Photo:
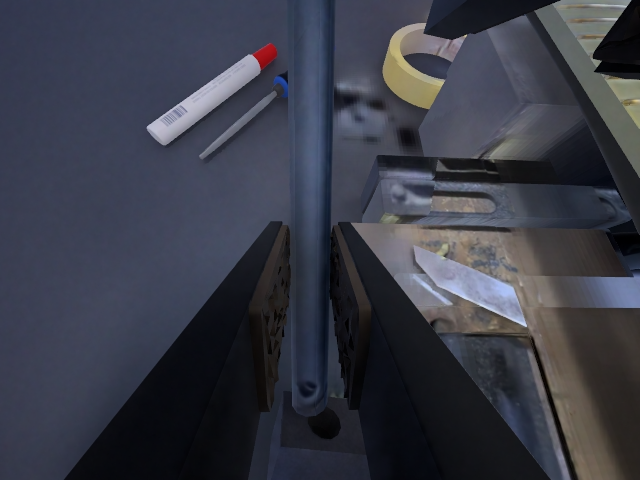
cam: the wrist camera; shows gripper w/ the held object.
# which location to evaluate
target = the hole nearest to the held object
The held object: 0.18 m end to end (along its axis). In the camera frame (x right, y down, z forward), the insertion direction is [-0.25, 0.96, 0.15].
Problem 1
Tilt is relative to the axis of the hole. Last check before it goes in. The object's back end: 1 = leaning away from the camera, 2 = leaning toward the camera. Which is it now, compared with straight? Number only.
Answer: 2
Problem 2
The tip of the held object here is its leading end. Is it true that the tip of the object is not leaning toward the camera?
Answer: Yes
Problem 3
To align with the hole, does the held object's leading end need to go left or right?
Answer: right
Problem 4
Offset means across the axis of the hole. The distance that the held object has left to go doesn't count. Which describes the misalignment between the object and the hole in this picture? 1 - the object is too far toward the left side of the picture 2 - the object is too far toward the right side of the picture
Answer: 1
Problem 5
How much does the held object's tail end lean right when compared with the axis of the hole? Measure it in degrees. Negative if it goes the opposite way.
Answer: -13
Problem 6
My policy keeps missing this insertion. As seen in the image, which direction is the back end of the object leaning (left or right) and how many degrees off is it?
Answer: Left, 13 degrees
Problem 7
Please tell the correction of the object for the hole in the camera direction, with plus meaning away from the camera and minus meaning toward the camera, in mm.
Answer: +7 mm
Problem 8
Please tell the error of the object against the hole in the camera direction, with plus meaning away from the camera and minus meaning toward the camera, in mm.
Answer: -7 mm
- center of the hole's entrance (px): [324, 421]
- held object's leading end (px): [309, 399]
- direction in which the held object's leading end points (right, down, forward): [-0.01, 0.98, 0.18]
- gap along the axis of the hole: 13 mm
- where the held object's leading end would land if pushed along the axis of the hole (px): [301, 427]
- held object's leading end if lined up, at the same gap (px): [331, 395]
